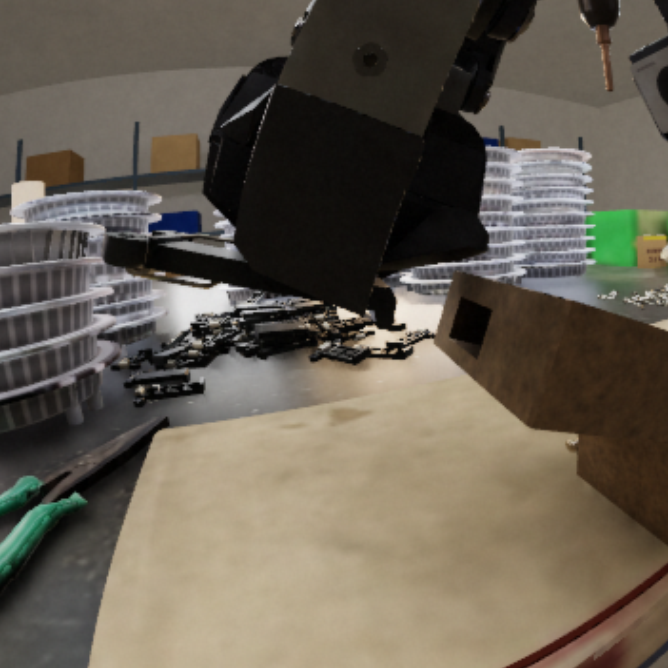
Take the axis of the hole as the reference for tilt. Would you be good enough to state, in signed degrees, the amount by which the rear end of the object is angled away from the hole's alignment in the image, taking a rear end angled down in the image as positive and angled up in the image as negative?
+5°
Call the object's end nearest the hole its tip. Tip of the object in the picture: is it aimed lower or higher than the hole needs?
higher
